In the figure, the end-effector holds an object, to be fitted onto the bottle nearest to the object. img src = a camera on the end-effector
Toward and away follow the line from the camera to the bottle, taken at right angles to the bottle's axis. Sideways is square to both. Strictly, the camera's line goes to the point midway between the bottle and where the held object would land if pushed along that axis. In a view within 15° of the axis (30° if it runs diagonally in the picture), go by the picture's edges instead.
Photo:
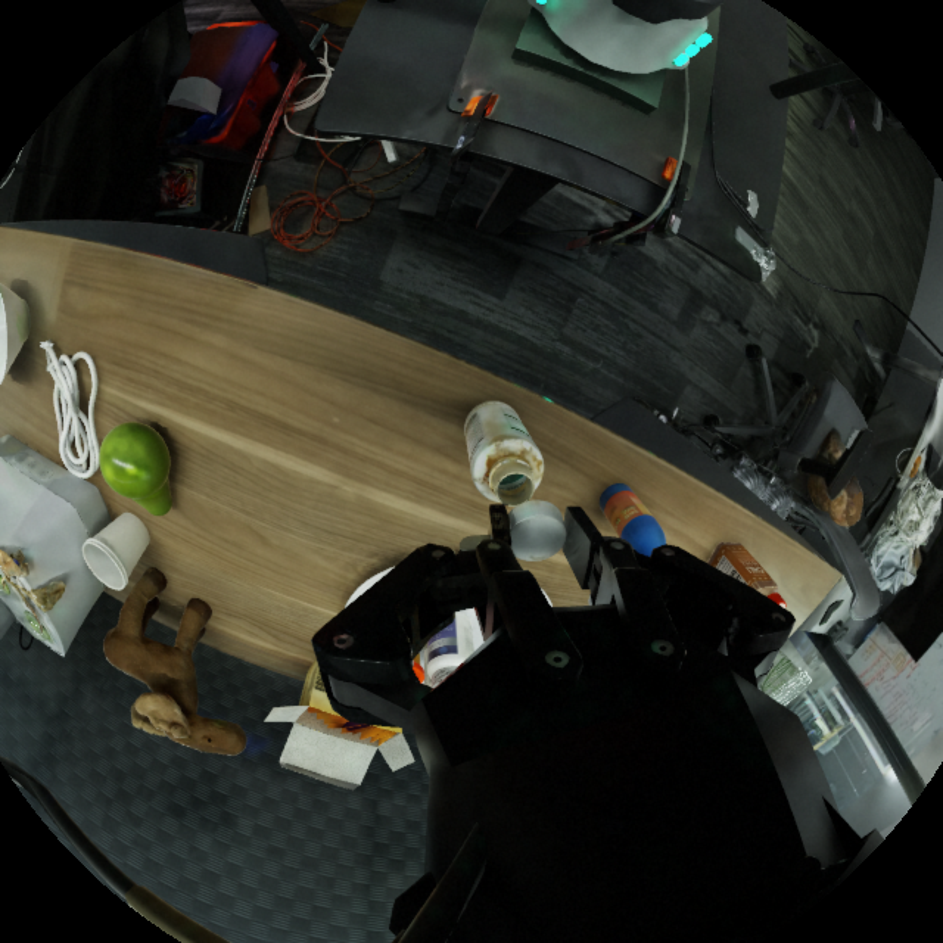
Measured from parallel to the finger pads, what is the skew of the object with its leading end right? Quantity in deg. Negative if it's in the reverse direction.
-1
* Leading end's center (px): (533, 523)
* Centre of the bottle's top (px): (515, 489)
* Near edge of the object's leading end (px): (525, 501)
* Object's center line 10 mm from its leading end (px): (536, 538)
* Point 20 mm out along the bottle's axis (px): (522, 510)
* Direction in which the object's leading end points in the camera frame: [-0.02, -0.51, 0.86]
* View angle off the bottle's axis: 32°
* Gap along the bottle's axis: 32.0 mm
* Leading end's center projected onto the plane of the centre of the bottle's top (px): (520, 488)
